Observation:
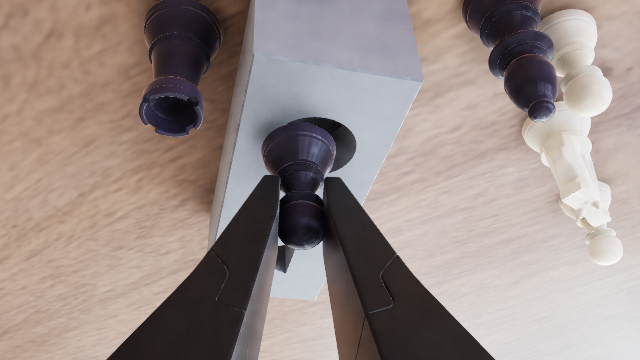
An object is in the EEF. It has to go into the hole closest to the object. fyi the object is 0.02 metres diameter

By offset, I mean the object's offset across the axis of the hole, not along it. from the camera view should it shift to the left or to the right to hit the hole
to the right
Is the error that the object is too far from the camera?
No
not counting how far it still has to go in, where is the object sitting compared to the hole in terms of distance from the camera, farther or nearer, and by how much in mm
nearer, 3.4 mm
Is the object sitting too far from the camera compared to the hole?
No
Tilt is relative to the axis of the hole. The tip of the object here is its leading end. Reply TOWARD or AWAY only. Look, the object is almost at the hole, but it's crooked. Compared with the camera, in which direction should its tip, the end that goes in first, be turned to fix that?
TOWARD
